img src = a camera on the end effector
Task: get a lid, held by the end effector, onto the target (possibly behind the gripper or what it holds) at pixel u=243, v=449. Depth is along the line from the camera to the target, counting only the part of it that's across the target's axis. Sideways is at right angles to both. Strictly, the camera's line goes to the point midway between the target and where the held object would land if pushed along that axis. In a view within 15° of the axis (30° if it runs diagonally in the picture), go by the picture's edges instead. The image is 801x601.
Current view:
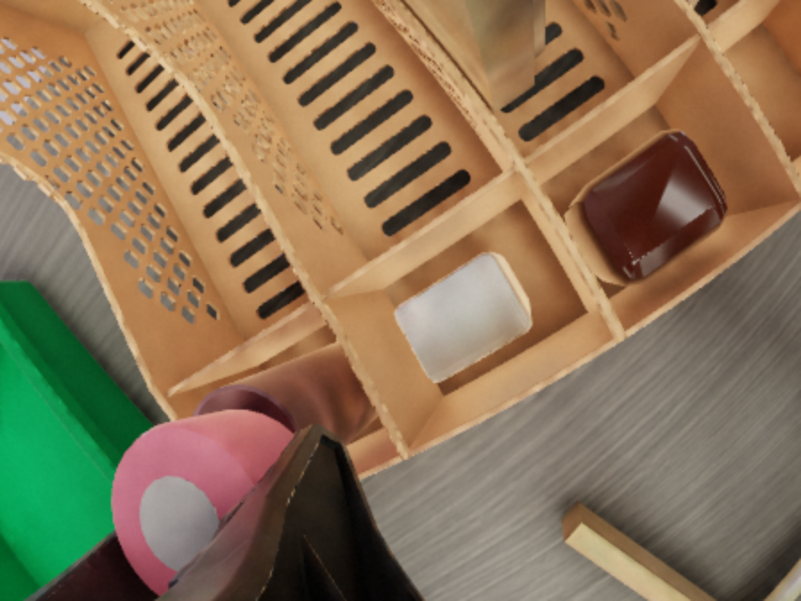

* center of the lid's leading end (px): [242, 497]
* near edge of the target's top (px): [292, 415]
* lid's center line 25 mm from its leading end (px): [178, 526]
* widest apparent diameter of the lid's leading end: 177 px
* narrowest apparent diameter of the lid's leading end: 146 px
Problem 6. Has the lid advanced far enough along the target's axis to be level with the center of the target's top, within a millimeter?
no
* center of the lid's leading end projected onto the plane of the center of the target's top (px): [297, 457]
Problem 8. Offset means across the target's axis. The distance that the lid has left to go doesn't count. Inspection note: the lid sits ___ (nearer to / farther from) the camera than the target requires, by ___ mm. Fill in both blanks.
Nearer to, 14.3 mm
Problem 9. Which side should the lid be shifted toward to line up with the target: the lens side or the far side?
the far side
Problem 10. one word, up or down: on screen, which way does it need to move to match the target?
up
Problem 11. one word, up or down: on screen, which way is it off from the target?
down
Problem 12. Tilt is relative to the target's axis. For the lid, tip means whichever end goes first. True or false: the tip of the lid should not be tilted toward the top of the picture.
False
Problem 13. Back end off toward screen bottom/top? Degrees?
Toward screen top, 7°
